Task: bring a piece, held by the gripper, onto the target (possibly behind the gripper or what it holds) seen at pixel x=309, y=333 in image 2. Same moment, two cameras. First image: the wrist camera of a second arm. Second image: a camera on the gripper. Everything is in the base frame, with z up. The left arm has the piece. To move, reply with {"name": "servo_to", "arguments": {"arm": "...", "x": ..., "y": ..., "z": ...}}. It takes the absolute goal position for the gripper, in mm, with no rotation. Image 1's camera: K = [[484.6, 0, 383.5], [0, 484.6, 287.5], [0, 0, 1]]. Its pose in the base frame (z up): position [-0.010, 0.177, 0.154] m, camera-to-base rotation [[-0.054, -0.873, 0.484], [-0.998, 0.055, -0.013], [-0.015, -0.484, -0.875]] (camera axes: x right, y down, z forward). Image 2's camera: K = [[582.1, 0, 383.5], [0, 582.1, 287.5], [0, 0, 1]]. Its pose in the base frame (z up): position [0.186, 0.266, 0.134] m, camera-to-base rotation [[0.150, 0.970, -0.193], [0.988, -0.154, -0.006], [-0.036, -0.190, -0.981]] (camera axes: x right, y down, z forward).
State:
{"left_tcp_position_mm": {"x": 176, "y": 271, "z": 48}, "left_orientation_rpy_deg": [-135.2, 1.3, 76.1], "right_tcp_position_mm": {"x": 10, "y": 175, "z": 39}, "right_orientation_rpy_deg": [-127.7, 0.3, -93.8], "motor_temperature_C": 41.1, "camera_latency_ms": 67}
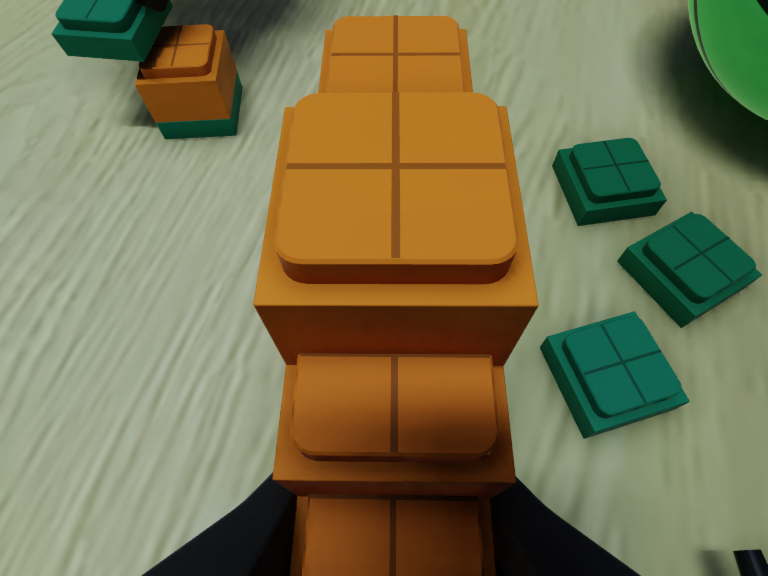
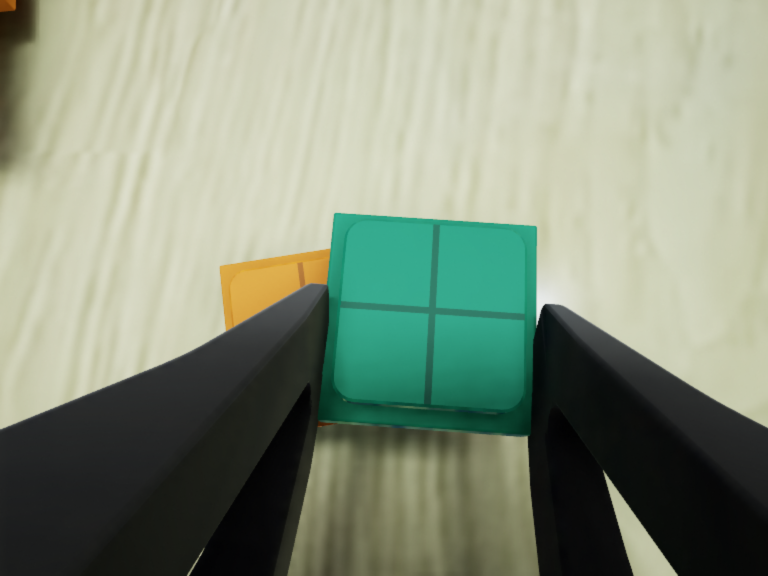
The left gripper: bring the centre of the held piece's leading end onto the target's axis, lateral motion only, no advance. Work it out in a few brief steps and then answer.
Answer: Now at {"x": 176, "y": 271, "z": 48}
Move by {"x": -3, "y": -20, "z": 0}
x: 176 - 3 = 173
y: 271 - 20 = 251
z: 48 + 0 = 48
=> {"name": "servo_to", "arguments": {"arm": "left", "x": 173, "y": 251, "z": 48}}
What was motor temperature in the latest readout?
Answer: 41.1 C
